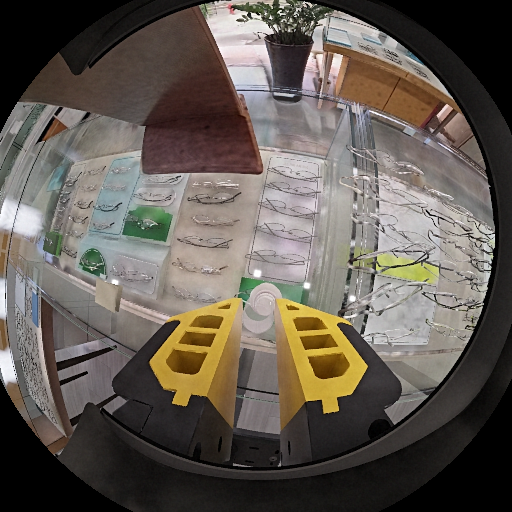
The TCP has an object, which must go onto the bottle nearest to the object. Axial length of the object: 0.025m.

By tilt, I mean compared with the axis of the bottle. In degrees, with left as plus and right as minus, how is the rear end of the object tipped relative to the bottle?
-3°
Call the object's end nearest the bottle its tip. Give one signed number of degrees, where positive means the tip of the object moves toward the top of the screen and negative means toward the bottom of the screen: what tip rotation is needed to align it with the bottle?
-5
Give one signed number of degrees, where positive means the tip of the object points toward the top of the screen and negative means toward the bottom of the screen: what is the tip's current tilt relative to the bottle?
5
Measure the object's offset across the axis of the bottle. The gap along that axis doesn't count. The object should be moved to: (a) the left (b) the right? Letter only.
b
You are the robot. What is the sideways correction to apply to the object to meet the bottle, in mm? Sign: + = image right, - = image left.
+4 mm
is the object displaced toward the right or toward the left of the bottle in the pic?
toward the left
